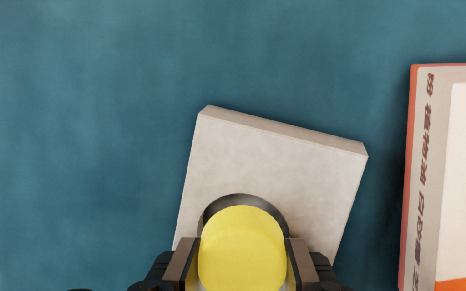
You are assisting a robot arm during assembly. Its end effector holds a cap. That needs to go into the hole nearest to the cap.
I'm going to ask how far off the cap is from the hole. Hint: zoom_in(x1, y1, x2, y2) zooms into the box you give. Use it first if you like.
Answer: zoom_in(170, 140, 320, 290)
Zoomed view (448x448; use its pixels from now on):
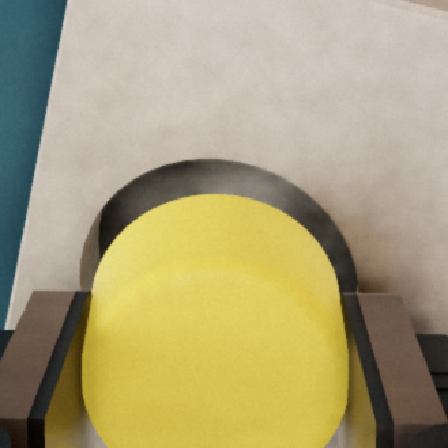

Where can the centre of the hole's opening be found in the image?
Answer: (216, 289)

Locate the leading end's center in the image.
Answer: (215, 307)

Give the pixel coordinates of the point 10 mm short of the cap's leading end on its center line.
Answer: (215, 350)

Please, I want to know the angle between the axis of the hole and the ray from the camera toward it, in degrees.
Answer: 29

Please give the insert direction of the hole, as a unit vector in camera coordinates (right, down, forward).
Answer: [0.16, -0.28, 0.95]

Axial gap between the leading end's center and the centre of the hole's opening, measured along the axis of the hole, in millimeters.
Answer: 3 mm

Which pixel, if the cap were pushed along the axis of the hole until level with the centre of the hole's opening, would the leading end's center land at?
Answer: (219, 293)

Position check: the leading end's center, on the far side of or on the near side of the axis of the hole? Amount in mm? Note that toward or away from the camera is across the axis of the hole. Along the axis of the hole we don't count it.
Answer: 1 mm to the far side

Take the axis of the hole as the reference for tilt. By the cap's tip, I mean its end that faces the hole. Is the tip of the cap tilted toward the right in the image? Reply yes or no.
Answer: no

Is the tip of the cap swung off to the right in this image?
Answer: No.
